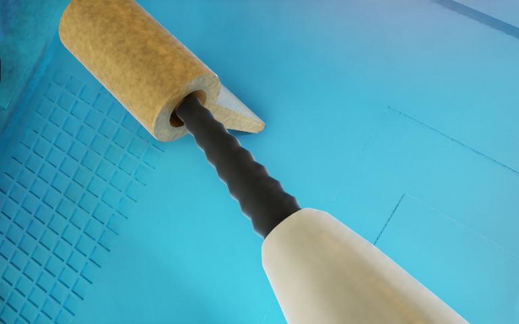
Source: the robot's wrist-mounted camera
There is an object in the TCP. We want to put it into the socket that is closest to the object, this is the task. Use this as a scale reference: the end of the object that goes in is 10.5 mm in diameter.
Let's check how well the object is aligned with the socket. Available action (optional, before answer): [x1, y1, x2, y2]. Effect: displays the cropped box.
[120, 20, 330, 230]
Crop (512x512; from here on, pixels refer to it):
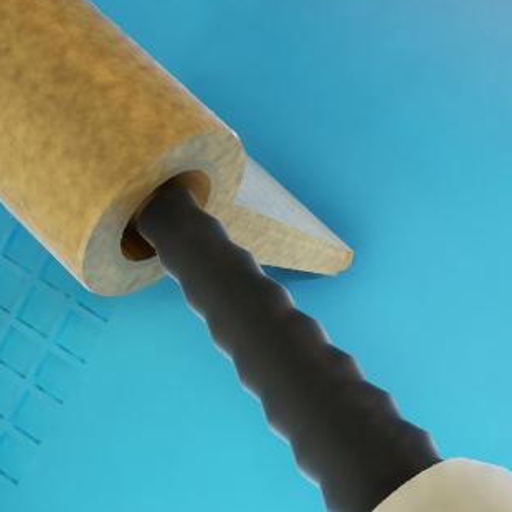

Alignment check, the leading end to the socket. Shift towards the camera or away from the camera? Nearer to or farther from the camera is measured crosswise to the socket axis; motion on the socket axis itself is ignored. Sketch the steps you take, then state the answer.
Leading end at [165, 212], socket at [166, 216]
Gap along the axis ≈ 1.1 mm
Pushed straight in, it lands at [157, 205]
Its miss has a component of 13.8 px towards the camera
Scale that way ≈ 4.71 px/mm
Offset = 13.8 / 4.71 = 2.9 mm
Answer: away

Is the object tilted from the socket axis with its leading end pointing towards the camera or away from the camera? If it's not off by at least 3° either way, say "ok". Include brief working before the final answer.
If it were straight, the object would be seen about 63° from end-on
It's seen about 57° from end-on
Its back end leans 63 - 57 = 6° towards the camera, so its leading end points away from the camera
Answer: away

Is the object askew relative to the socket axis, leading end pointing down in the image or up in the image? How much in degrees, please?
up, 6°

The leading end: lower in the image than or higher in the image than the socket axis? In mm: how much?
higher, 0.2 mm
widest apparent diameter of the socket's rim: 117 px
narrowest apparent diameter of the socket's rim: 53 px
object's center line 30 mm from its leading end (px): [351, 440]
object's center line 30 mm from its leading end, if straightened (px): [385, 423]
